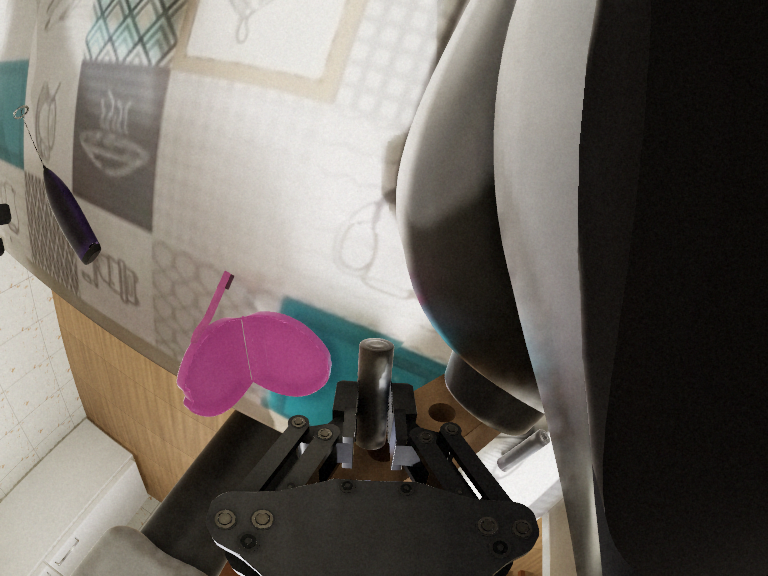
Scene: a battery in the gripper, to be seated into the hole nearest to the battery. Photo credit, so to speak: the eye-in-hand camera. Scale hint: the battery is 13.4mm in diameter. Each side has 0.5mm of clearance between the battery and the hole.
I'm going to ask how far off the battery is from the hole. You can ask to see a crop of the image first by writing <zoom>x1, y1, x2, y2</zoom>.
<zoom>290, 340, 460, 510</zoom>
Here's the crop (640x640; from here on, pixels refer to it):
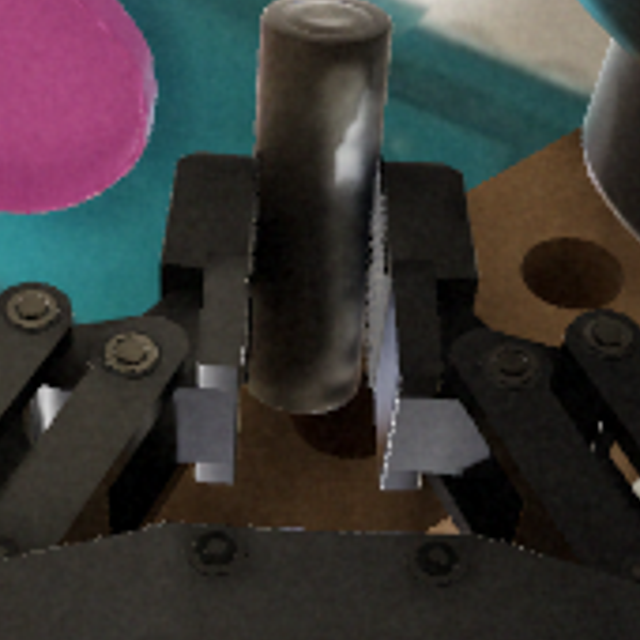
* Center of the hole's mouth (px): (350, 412)
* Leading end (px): (300, 388)
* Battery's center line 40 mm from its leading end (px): (322, 85)
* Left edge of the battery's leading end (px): (244, 383)
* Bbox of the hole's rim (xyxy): [290, 369, 409, 458]
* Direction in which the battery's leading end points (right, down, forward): [-0.07, 0.97, 0.24]
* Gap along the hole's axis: 6.6 mm
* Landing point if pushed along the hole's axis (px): (298, 423)
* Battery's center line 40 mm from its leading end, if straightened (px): (314, 126)
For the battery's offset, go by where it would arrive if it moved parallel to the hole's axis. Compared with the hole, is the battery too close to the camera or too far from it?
Too close
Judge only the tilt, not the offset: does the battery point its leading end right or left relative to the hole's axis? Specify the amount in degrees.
Left, 1°
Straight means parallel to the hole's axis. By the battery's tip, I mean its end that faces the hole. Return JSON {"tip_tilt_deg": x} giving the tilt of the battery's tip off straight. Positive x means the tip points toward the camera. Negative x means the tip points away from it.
{"tip_tilt_deg": 11}
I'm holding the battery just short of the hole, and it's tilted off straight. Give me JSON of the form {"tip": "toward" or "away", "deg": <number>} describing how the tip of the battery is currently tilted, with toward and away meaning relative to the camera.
{"tip": "toward", "deg": 11}
